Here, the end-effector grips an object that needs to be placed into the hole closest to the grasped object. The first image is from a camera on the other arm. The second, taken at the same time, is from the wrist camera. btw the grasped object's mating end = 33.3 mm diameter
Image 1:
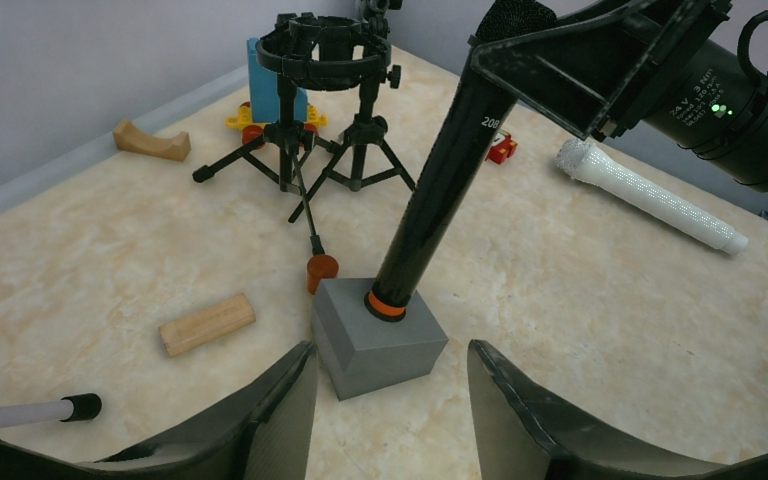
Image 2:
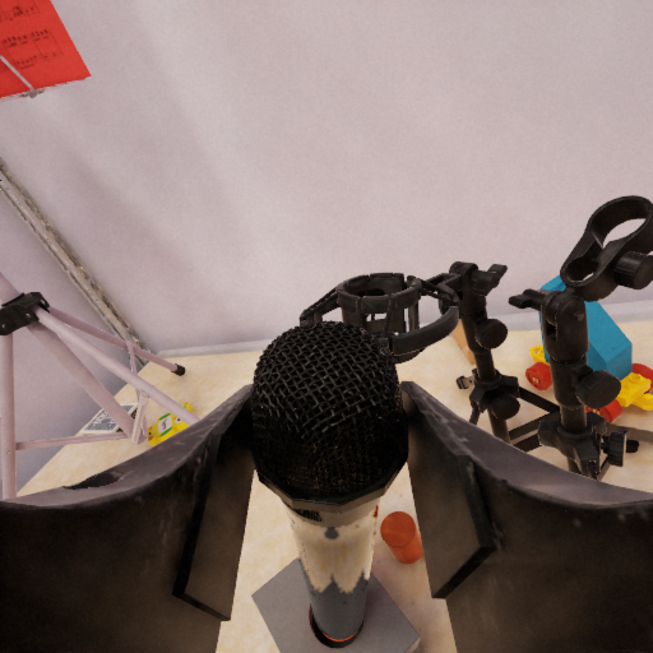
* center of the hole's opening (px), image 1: (385, 305)
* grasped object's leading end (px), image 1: (385, 303)
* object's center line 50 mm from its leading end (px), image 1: (408, 255)
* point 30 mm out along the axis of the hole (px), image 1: (398, 279)
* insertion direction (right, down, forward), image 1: [-0.36, 0.77, 0.52]
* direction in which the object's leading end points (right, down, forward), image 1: [-0.36, 0.81, 0.47]
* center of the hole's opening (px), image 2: (336, 613)
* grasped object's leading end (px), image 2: (338, 612)
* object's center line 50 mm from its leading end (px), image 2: (337, 588)
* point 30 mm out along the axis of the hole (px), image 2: (332, 600)
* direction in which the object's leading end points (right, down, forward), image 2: [0.04, 0.75, 0.66]
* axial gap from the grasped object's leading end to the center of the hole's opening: 1.4 mm
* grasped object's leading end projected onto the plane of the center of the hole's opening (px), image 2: (339, 612)
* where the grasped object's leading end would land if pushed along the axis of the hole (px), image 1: (385, 304)

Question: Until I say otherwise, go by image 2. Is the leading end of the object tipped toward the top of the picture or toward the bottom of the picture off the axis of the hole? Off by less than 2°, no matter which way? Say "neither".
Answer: neither

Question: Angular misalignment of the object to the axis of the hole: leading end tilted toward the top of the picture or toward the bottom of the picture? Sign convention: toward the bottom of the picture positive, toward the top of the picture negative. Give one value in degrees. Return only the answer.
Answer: +1

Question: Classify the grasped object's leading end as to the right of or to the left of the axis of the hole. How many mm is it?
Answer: right, 1.7 mm

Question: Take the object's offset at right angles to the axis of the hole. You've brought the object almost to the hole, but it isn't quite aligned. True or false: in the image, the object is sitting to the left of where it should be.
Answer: False

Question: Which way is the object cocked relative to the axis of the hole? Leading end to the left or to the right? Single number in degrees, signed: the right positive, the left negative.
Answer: -4

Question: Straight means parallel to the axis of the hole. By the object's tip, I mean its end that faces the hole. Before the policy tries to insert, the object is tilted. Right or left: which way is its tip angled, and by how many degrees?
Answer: Left, 4 degrees
